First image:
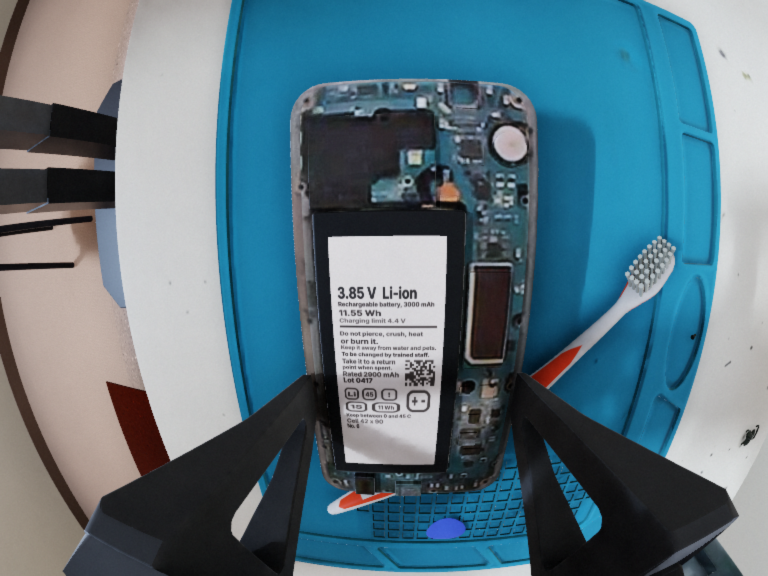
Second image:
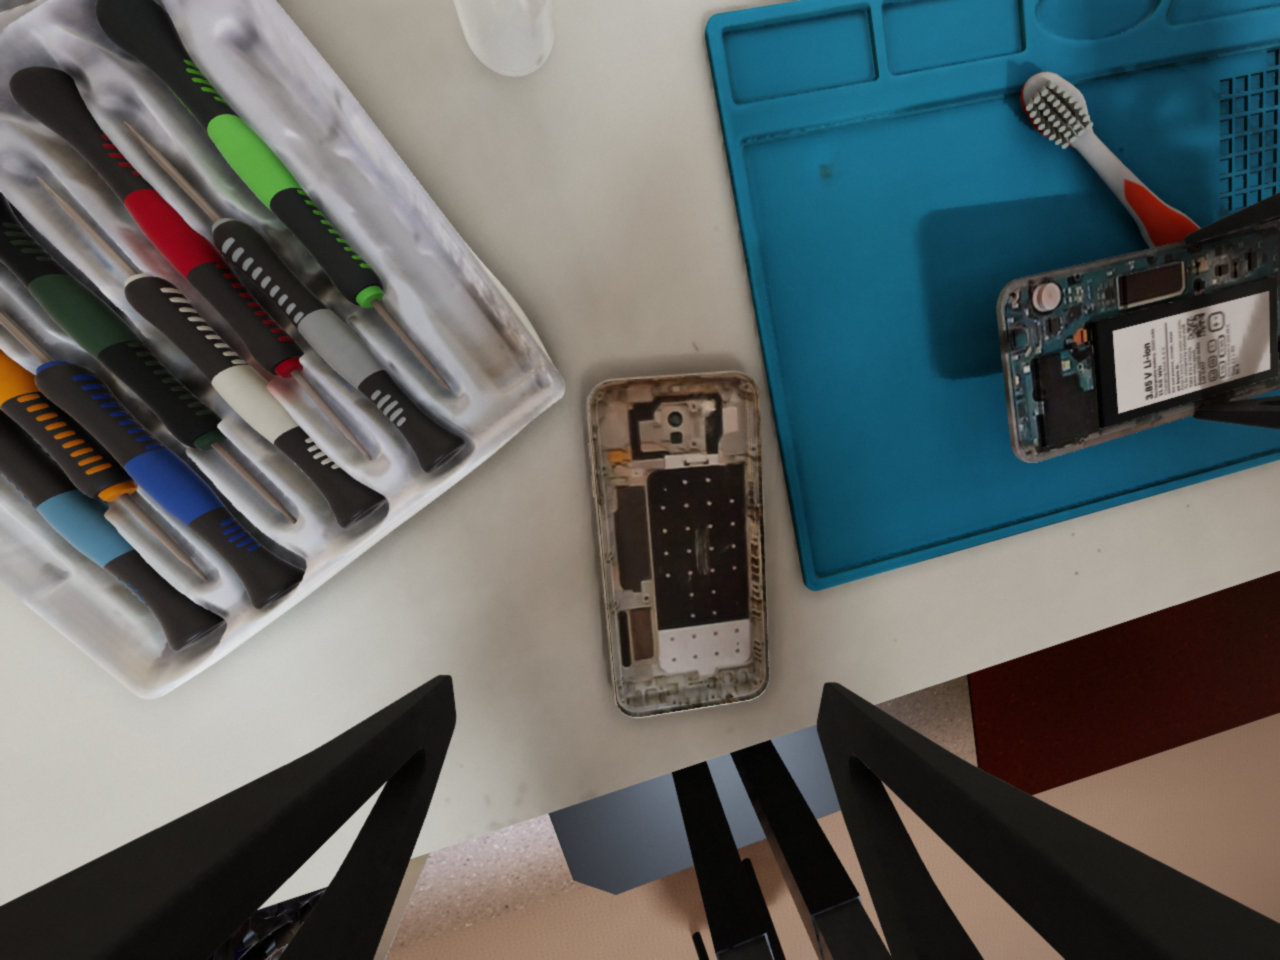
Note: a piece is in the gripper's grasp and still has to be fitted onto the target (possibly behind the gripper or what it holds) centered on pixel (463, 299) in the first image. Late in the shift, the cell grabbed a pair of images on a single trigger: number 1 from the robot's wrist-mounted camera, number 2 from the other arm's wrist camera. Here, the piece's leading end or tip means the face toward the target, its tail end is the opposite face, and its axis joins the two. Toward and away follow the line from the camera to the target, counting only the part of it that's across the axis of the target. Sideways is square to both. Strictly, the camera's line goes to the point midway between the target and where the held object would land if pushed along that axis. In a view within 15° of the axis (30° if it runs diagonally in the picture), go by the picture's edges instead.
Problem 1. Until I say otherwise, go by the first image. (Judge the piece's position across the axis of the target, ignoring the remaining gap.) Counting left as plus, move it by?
-18.1 mm
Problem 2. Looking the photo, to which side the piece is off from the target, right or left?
Left
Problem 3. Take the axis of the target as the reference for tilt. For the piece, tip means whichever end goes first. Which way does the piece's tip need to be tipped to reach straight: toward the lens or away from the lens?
Away from the lens, by 3°.
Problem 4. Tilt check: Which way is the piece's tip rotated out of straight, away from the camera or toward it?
The tip is rotated 3° toward the camera.
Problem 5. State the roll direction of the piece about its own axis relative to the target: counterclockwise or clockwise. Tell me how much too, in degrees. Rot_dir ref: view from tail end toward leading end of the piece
counterclockwise, 1°
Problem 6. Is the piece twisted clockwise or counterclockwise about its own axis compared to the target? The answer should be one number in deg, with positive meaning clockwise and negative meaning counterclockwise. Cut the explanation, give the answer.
-1
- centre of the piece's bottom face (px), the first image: x=415, y=328
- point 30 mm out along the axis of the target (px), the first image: x=480, y=324
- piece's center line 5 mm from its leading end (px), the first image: x=416, y=334
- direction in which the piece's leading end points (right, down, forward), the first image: [0.06, -0.26, 0.96]
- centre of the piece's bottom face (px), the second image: x=1152, y=339
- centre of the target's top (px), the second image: x=1074, y=310
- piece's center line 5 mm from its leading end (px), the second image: x=1170, y=336
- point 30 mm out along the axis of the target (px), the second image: x=1163, y=290
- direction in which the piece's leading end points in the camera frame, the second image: [-0.18, -0.11, 0.98]
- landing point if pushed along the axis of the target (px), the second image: x=1082, y=349
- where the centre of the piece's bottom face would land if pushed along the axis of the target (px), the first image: x=414, y=306
